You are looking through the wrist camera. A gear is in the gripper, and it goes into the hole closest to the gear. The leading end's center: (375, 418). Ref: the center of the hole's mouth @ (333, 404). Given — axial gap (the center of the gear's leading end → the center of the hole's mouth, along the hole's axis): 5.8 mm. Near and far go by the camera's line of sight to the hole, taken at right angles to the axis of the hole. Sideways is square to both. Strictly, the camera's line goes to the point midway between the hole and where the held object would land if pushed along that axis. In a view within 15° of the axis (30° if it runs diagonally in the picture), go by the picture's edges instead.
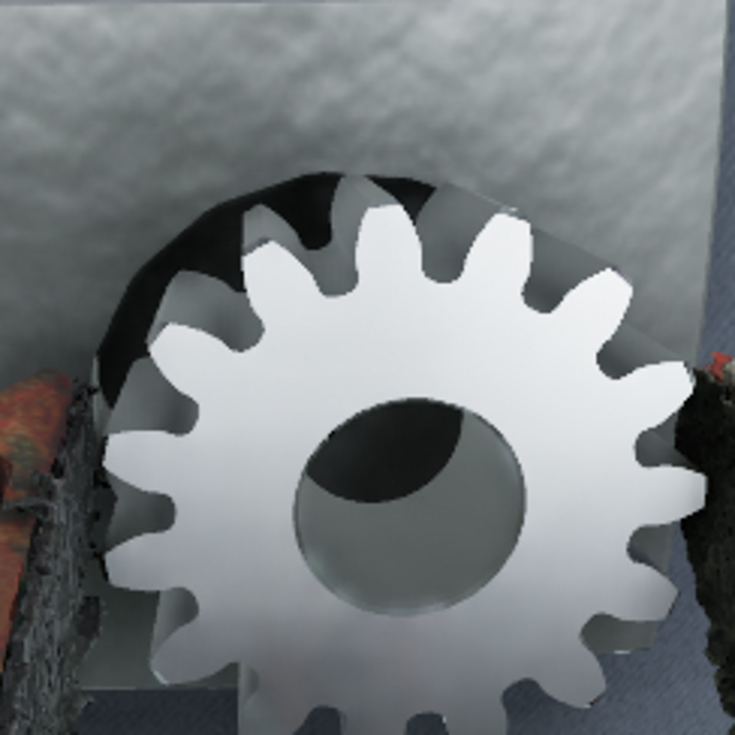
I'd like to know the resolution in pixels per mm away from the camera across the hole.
9.8
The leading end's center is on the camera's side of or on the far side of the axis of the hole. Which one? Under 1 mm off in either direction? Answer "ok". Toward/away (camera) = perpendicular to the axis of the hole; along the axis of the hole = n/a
ok
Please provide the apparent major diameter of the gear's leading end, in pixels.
488 px
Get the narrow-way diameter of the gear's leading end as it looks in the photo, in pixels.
460 px
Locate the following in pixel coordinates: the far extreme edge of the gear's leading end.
(451, 625)
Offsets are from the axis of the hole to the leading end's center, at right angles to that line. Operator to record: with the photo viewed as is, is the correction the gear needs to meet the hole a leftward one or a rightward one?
Leftward
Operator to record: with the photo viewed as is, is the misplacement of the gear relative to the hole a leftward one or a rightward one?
Rightward
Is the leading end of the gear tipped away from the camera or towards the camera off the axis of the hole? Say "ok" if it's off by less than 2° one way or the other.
away
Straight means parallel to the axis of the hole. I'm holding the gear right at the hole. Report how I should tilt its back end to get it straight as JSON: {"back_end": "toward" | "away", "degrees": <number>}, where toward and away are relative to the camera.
{"back_end": "away", "degrees": 12}
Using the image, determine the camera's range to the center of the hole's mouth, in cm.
11.8 cm
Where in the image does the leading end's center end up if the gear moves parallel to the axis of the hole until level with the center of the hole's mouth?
(363, 391)
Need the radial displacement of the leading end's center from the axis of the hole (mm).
3 mm
